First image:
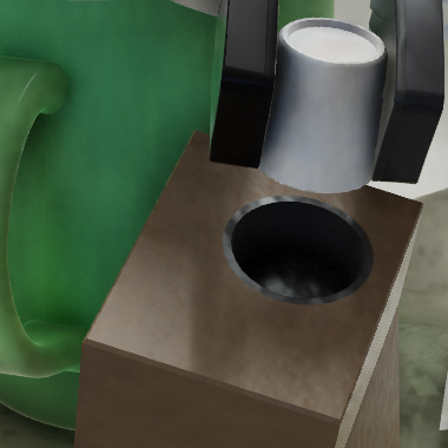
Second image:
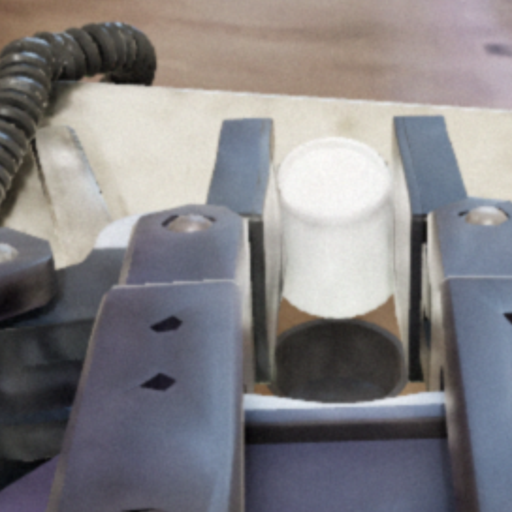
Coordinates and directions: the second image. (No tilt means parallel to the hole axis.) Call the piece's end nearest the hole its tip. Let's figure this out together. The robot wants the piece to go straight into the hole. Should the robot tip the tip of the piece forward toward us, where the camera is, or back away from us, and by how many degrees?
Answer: Forward toward us, 15.0 degrees.
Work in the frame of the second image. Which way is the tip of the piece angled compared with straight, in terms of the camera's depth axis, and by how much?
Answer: Away from the camera, 15.0°
